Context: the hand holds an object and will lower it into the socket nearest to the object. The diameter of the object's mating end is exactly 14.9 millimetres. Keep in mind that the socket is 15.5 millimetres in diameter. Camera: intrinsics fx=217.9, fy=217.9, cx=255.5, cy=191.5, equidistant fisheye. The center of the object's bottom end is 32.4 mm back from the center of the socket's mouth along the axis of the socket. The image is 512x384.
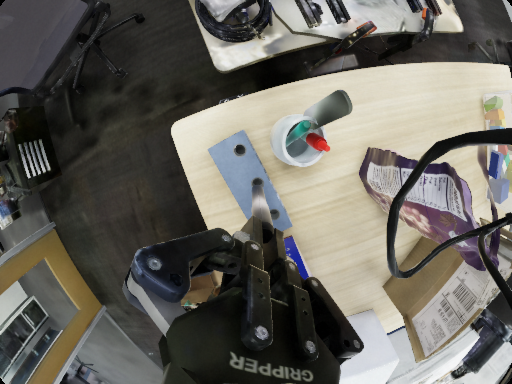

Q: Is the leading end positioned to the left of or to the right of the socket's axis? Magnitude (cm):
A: 0.0 cm

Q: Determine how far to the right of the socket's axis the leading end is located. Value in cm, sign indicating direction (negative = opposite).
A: 0.0

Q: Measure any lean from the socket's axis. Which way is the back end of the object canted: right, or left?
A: It's canted right.

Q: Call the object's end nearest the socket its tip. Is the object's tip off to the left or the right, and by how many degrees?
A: The left, 3°
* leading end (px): [257, 190]
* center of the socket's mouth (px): [257, 183]
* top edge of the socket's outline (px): [257, 178]
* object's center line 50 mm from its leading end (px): [259, 204]
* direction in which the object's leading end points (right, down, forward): [-0.04, -0.30, 0.95]
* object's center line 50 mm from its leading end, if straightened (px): [257, 203]
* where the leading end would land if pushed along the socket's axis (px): [257, 183]
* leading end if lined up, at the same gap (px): [257, 190]
